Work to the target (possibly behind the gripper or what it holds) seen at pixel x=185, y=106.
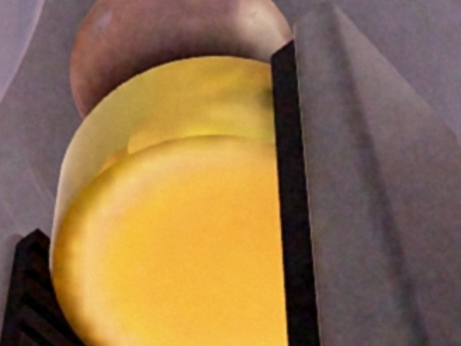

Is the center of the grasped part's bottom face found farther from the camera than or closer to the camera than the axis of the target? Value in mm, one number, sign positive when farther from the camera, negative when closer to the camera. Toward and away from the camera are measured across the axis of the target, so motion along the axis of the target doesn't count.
+6.7
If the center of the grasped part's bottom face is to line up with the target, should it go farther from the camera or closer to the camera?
closer
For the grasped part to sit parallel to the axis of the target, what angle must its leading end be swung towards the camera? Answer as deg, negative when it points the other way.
-6
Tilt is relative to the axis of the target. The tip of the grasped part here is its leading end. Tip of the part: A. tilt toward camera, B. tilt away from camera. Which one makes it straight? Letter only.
B
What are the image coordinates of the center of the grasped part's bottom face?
x=210, y=188
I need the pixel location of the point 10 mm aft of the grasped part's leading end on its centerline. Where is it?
x=214, y=247
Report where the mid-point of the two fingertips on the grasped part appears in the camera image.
x=215, y=209
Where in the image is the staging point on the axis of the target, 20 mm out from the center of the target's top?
x=191, y=201
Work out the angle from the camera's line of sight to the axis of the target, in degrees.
26 degrees
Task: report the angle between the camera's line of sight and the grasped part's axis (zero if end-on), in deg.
35 degrees
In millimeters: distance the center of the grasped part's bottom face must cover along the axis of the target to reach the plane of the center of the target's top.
5.6 mm
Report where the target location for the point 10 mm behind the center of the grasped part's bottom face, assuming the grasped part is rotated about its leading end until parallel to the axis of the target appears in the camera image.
x=214, y=237
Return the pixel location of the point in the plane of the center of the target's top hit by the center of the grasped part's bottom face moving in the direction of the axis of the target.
x=208, y=162
